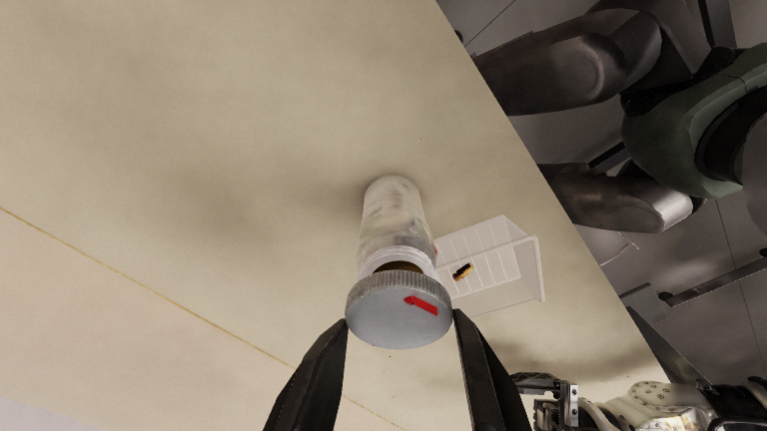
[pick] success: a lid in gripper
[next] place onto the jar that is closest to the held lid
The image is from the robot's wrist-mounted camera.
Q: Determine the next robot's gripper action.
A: Swing the lid's rear end 3° to the right and 5° toward the viewer, pivoting on its leading end. Shift the lid 6 mm away from the viewer. Then push it straight on.
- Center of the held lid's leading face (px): [398, 305]
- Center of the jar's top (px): [397, 284]
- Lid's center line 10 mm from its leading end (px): [398, 324]
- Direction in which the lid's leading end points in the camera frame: [0.04, -0.57, 0.82]
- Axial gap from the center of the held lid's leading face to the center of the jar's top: 20 mm
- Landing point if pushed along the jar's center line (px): [396, 277]
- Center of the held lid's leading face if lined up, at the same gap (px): [398, 313]
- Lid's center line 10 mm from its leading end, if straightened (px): [399, 322]
